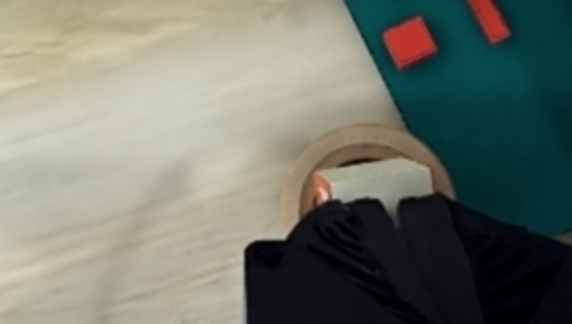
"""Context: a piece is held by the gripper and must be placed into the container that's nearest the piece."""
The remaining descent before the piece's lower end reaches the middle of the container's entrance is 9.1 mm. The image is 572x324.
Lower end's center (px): (365, 208)
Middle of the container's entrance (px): (365, 209)
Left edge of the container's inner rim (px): (299, 209)
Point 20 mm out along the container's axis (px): (365, 207)
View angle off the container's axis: 2°
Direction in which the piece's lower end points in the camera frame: [-0.01, -0.09, 1.00]
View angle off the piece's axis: 15°
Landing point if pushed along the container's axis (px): (365, 209)
